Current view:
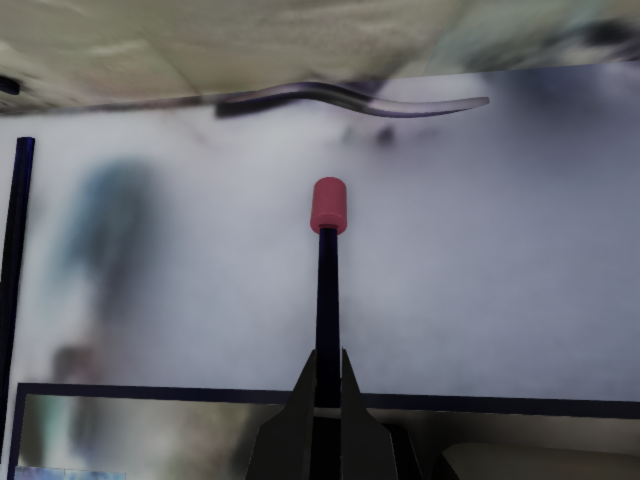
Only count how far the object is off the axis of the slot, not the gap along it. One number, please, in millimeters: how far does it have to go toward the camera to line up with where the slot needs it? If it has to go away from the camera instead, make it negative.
-2.8 mm
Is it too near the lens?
Yes
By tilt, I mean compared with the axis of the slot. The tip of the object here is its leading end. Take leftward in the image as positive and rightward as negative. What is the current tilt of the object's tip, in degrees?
1.9°
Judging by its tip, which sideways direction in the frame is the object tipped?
Left
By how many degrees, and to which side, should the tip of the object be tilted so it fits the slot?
1.9° to the right
